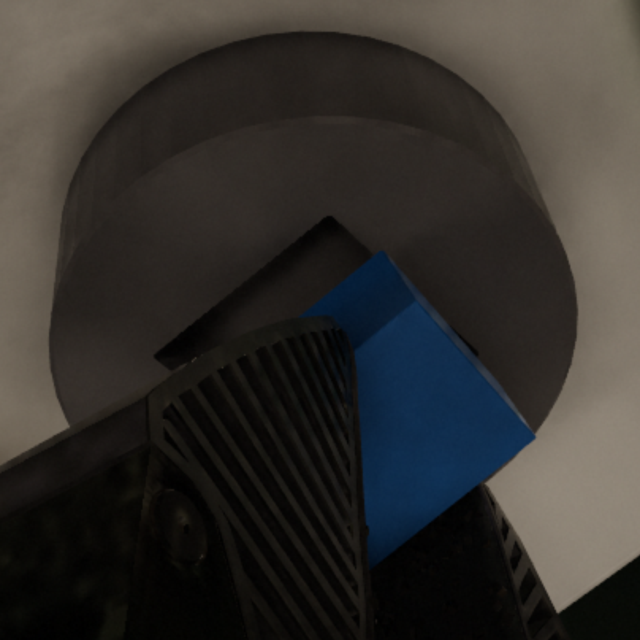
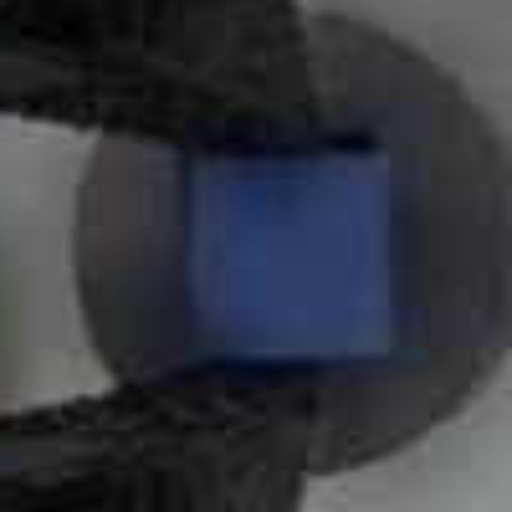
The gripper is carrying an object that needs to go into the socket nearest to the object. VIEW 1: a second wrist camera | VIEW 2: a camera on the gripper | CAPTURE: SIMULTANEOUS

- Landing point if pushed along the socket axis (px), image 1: (352, 348)
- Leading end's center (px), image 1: (358, 385)
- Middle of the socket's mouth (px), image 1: (318, 355)
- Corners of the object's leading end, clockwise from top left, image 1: (209, 388), (381, 247), (498, 382), (337, 510)
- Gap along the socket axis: 7 mm
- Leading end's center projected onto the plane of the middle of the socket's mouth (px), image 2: (310, 257)
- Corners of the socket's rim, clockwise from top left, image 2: (178, 156), (372, 128), (395, 336), (200, 359)
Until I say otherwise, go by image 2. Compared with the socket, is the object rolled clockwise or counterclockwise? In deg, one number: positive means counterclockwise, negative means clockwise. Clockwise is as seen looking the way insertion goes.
-5
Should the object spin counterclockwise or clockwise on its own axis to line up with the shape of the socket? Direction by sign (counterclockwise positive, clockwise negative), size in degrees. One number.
5
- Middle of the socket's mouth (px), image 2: (284, 244)
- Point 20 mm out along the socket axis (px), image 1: (336, 471)
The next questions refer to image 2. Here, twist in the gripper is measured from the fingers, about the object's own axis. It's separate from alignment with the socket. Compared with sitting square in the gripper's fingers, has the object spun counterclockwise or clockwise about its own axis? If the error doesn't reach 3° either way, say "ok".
ok
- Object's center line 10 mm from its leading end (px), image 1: (384, 433)
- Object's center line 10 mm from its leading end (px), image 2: (290, 257)
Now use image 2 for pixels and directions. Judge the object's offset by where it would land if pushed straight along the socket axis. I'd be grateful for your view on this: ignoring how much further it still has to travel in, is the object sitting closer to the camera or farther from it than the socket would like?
closer
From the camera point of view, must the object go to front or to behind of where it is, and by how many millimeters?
To behind, 4 mm
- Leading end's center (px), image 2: (296, 257)
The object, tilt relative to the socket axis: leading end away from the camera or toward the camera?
Away
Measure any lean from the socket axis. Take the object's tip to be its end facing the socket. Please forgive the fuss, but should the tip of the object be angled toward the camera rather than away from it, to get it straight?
Yes
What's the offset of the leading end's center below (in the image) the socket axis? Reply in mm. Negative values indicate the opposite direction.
2
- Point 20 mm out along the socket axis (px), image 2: (239, 243)
